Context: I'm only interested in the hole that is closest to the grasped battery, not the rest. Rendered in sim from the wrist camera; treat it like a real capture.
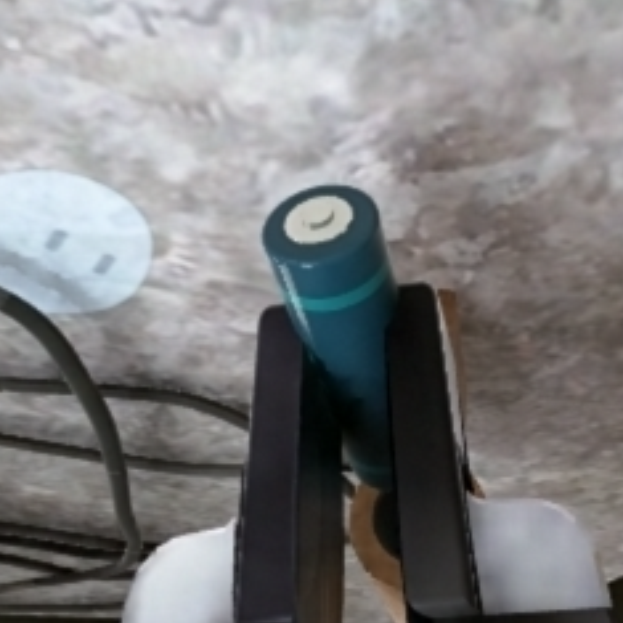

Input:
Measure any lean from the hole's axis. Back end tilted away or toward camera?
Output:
away
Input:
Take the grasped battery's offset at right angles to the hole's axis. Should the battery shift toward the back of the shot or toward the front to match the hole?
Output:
Toward the front
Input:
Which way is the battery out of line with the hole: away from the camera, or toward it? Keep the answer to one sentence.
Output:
It is out of line away from the camera.
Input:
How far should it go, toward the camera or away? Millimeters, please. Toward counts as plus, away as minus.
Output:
+3 mm
